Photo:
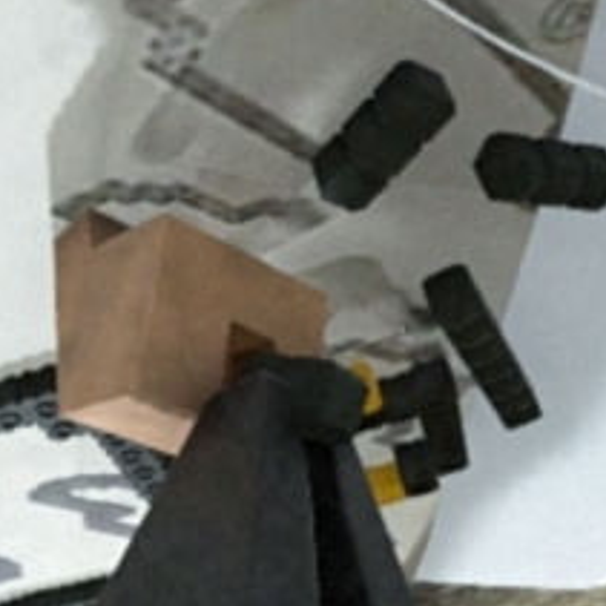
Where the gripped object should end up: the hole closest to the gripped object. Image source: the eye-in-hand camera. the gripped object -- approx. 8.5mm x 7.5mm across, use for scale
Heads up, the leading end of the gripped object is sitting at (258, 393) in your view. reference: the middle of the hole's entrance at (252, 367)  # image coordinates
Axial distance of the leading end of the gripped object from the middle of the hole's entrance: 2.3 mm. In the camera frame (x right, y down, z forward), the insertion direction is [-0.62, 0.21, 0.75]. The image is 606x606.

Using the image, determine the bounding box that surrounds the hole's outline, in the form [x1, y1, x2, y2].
[220, 321, 279, 411]
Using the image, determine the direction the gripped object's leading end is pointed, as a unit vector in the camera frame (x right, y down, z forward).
[-0.61, -0.04, 0.79]
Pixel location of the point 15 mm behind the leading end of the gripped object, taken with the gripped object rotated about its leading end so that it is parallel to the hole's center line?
(345, 371)
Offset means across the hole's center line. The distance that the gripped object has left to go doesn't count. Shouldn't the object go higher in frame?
Yes
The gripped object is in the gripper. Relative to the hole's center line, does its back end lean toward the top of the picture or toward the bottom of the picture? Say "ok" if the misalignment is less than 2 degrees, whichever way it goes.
down
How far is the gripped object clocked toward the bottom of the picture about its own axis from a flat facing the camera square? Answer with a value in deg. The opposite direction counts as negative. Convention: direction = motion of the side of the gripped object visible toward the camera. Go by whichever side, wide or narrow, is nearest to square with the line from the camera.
-15
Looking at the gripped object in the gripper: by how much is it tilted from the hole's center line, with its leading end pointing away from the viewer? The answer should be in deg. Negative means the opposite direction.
+4
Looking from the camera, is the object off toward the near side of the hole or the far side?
Near side
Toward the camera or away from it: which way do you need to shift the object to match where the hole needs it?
Away
